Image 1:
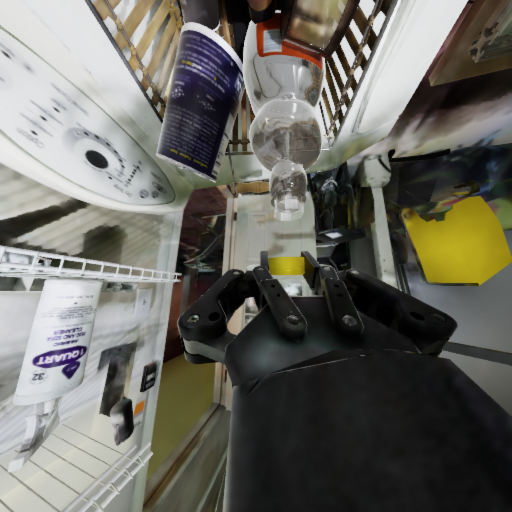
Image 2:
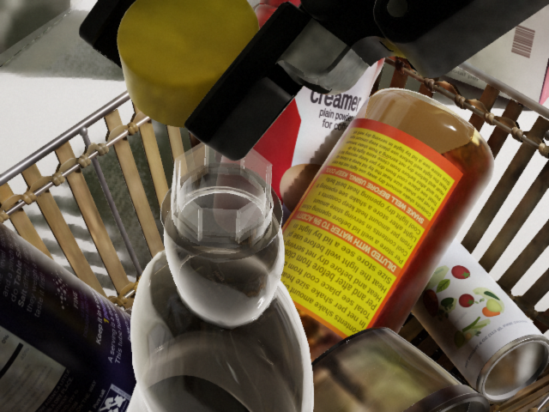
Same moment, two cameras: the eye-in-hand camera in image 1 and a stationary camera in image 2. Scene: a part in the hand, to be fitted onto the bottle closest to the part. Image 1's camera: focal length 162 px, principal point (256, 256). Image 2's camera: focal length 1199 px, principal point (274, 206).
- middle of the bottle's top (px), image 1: (288, 215)
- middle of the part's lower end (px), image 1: (285, 257)
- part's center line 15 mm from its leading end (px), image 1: (286, 273)
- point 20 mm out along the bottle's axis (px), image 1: (288, 234)
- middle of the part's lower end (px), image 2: (194, 73)
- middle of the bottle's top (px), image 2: (222, 175)
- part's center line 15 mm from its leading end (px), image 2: (188, 32)
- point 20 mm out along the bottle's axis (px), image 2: (223, 123)
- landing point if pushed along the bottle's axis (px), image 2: (195, 186)
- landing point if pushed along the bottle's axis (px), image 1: (285, 218)

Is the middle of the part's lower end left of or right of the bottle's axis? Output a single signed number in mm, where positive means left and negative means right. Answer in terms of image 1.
3

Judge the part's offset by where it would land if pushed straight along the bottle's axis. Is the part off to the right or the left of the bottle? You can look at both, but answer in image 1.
It's off to the left.

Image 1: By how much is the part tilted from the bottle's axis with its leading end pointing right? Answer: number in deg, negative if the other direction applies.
-1

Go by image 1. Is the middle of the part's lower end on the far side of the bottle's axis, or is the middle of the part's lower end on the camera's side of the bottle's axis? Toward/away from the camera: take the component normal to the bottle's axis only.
far side

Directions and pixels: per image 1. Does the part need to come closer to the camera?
Yes.

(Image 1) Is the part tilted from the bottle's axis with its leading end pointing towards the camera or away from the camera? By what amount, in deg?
towards, 9 degrees

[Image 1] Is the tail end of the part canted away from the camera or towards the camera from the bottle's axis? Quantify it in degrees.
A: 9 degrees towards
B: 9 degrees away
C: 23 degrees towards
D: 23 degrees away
B
